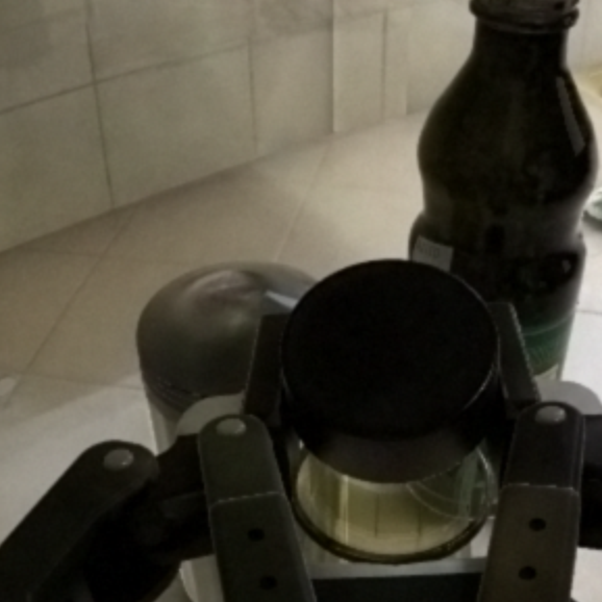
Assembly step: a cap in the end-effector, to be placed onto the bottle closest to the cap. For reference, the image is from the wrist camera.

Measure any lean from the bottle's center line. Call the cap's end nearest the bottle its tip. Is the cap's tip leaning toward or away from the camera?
It's leaning away from the camera.
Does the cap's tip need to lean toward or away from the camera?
It needs to lean toward the camera.
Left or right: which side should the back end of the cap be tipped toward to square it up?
Right
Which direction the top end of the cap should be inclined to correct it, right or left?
It should be inclined to the right.
